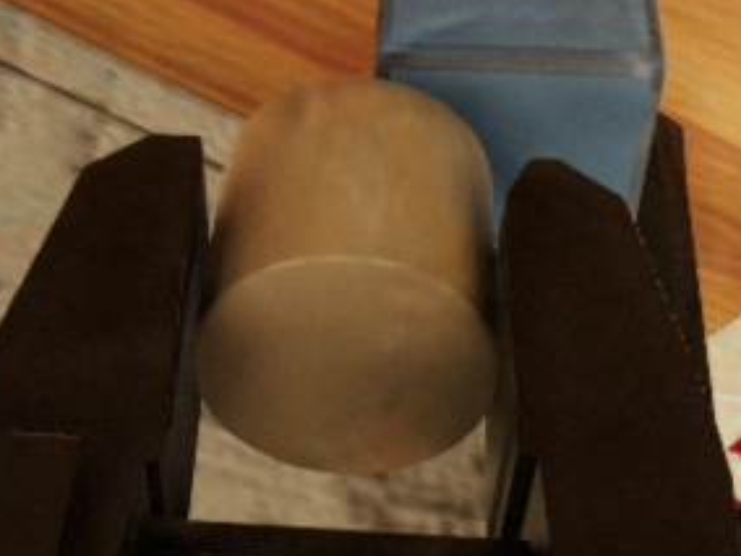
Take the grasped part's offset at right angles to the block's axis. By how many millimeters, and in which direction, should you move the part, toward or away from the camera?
1.8 mm toward the camera
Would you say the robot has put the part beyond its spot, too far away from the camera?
Yes
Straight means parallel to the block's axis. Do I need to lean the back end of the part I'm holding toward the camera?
No.
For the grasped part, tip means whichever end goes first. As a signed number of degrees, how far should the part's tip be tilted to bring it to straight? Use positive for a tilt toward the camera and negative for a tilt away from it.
+8°
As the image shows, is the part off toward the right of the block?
No
